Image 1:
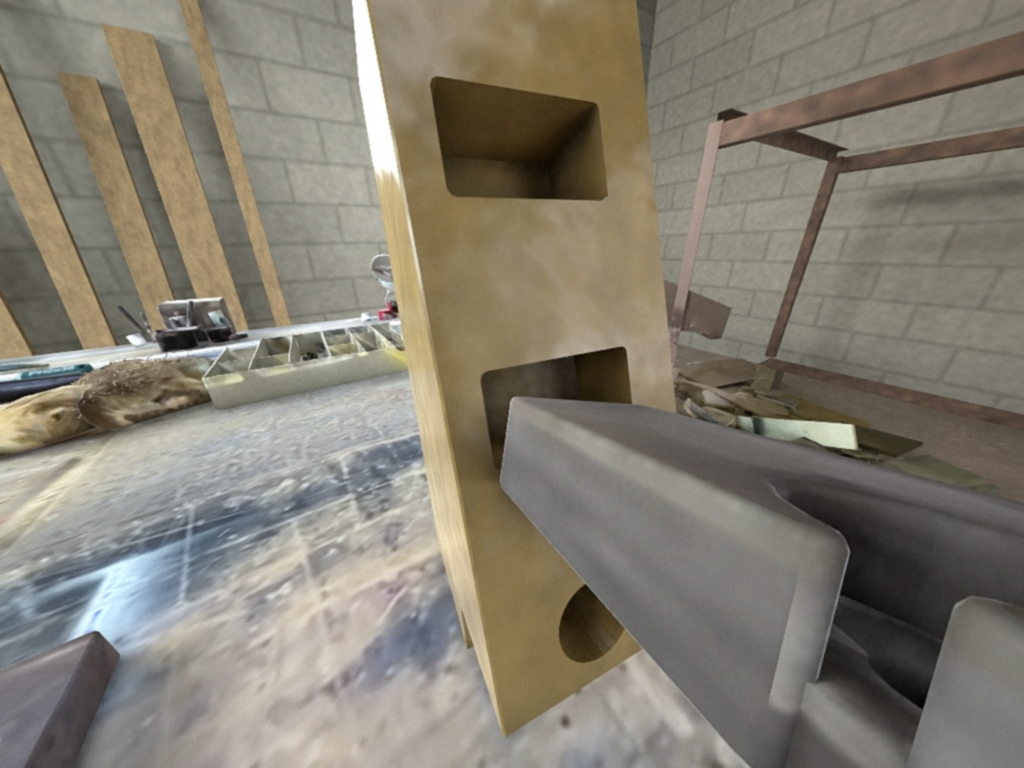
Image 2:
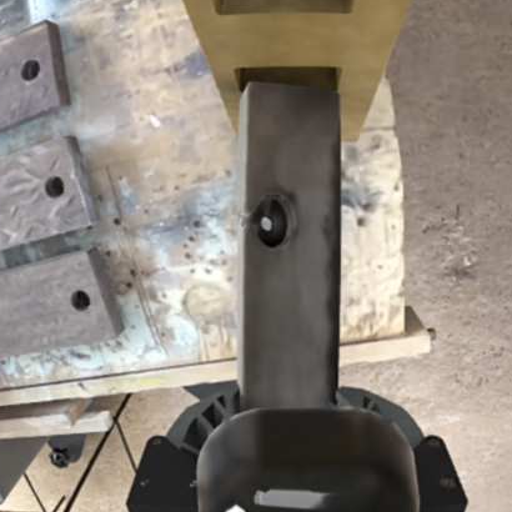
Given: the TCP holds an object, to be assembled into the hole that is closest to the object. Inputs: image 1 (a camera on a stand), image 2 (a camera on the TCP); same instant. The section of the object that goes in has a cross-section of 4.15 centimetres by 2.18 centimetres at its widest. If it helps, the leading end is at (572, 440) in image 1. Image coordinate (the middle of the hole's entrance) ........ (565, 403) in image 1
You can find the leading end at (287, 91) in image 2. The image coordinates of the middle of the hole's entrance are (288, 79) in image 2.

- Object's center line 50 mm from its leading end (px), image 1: (813, 559)
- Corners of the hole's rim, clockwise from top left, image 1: (478, 372), (625, 345), (635, 428), (495, 471)
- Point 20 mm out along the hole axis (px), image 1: (618, 414)
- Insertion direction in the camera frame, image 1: [-0.38, -0.05, 0.92]
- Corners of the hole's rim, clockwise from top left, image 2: (232, 68), (342, 67), (337, 92), (239, 92)
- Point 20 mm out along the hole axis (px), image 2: (288, 120)
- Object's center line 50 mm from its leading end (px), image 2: (288, 198)
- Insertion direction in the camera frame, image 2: [0.00, -0.99, -0.12]
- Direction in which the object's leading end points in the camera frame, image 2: [0.00, -0.98, -0.18]
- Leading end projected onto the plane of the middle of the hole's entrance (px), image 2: (287, 89)
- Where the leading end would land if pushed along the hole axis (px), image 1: (569, 439)
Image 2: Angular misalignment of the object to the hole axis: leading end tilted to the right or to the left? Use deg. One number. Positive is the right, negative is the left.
-0.3
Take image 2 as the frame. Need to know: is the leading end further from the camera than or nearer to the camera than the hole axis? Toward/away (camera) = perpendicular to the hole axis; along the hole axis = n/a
Further
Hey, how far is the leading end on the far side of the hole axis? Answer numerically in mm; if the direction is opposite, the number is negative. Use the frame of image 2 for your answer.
9.7
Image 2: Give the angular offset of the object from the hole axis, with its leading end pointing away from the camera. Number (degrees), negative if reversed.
-3.9
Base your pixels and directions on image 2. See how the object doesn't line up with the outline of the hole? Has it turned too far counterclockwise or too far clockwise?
clockwise
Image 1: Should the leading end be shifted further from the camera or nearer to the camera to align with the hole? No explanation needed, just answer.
Nearer
